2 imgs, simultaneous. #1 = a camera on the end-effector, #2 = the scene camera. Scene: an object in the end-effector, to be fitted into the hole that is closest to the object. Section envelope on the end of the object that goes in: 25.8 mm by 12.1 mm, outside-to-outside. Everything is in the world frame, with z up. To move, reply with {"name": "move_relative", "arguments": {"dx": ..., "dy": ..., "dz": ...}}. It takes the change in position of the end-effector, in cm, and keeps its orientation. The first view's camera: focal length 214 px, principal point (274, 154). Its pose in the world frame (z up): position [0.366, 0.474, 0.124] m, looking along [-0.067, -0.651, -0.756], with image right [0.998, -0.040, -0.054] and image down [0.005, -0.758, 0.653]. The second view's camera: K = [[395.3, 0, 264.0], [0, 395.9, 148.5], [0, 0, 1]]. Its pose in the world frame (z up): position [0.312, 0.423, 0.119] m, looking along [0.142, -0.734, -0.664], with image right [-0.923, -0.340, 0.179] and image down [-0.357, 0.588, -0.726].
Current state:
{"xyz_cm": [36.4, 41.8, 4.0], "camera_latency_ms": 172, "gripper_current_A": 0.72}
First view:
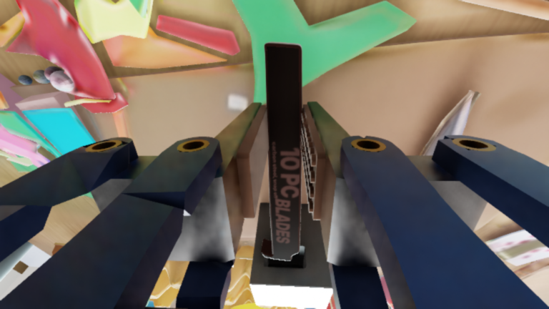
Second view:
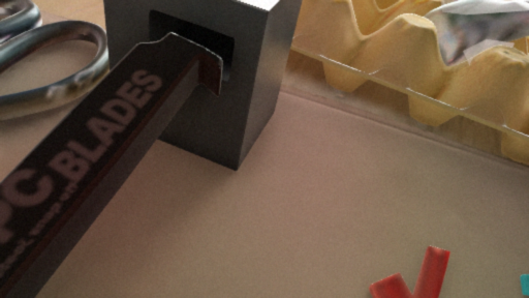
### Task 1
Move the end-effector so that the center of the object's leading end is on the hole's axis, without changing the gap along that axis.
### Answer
{"name": "move_relative", "arguments": {"dx": 0.3, "dy": 0.0, "dz": 0.0}}
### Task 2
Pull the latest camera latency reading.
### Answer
172 ms
